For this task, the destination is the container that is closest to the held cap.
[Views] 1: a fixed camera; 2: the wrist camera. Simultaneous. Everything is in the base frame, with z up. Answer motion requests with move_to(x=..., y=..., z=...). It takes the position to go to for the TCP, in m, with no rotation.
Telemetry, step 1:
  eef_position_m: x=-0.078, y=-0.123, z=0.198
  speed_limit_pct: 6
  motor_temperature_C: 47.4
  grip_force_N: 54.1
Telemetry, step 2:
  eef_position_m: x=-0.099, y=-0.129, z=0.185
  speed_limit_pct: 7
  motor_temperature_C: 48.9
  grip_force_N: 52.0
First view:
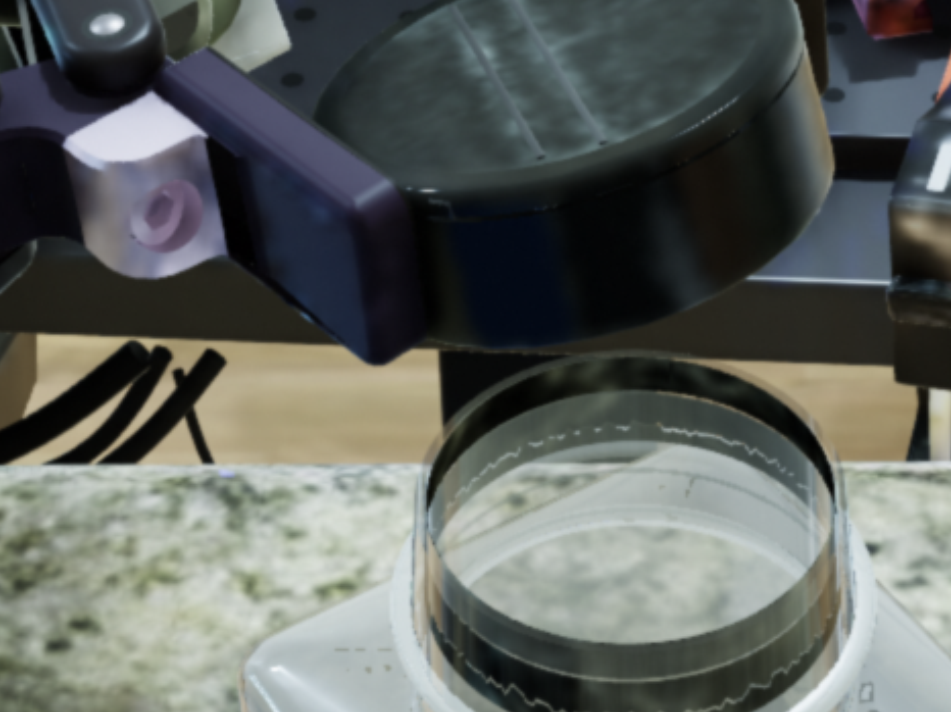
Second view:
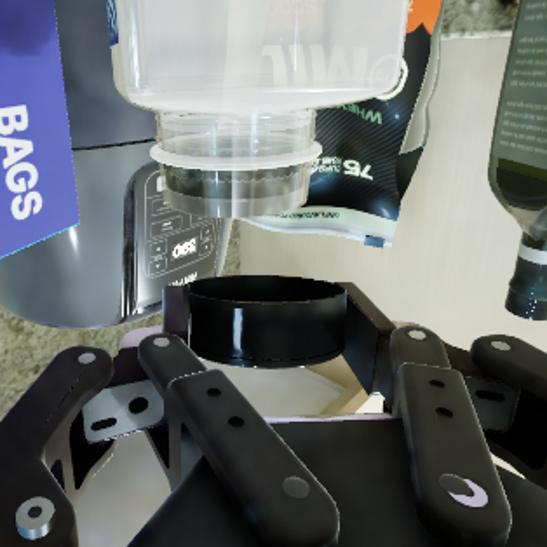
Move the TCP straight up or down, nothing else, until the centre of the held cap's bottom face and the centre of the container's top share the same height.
move_to(x=-0.099, y=-0.129, z=0.157)
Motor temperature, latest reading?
48.9 C
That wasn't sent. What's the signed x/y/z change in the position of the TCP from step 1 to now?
x=-0.021, y=-0.006, z=-0.013
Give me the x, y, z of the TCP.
x=-0.099, y=-0.129, z=0.185
